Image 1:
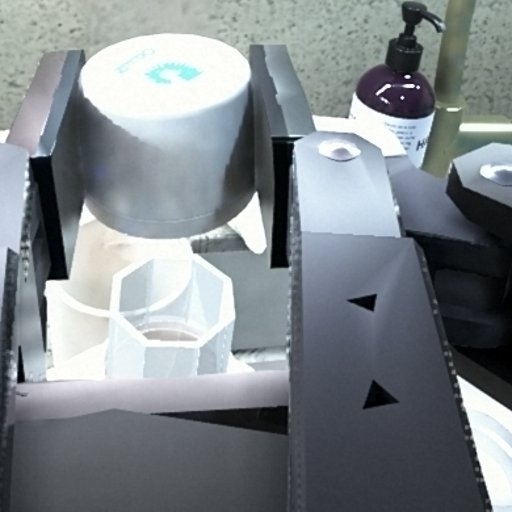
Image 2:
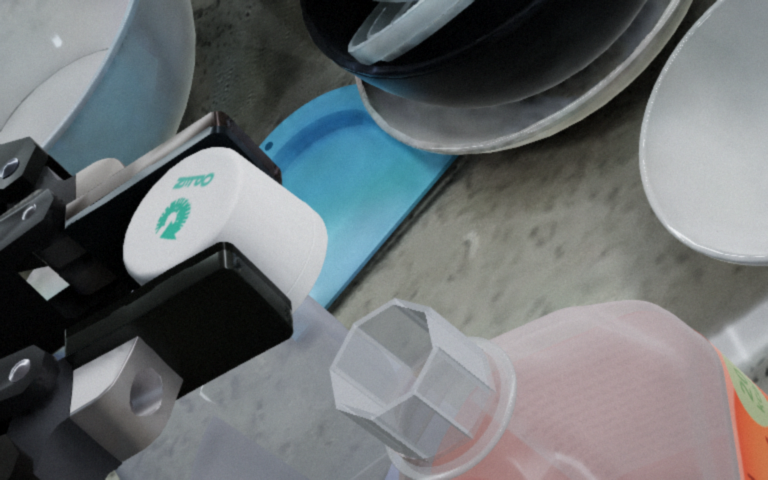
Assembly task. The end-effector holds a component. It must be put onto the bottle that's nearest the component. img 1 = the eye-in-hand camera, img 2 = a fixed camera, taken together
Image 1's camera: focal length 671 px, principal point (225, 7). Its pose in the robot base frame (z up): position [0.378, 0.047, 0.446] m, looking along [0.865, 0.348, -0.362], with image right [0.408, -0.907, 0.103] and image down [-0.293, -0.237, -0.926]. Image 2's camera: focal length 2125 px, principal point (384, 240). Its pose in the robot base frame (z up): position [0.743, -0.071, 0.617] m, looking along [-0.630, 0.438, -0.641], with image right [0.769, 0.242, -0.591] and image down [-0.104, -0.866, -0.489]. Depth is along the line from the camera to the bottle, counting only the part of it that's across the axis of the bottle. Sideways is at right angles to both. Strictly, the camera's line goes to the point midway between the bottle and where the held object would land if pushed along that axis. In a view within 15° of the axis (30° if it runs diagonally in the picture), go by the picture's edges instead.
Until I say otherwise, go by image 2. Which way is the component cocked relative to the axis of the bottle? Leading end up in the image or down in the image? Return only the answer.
down
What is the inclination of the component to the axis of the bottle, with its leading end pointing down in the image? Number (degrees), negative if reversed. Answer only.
2
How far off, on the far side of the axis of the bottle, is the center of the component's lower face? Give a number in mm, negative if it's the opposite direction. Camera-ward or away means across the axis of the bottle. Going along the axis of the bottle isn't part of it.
5
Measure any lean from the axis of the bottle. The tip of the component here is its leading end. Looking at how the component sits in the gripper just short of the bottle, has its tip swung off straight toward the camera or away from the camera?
Its tip has swung 6° toward the camera.
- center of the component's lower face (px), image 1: (170, 179)
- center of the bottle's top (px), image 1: (173, 296)
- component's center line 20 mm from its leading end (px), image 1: (166, 85)
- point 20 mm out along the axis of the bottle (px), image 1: (180, 219)
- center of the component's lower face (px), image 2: (262, 279)
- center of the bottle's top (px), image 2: (382, 358)
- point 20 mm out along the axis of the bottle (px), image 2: (320, 310)
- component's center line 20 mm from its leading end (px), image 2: (190, 220)
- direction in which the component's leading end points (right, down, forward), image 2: [0.62, 0.56, 0.55]
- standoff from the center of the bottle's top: 32 mm
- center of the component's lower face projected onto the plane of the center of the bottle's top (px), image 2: (364, 357)
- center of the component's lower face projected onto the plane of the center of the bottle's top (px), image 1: (159, 311)
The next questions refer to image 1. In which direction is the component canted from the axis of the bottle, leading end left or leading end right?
right
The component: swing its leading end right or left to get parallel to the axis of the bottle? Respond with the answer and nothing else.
left
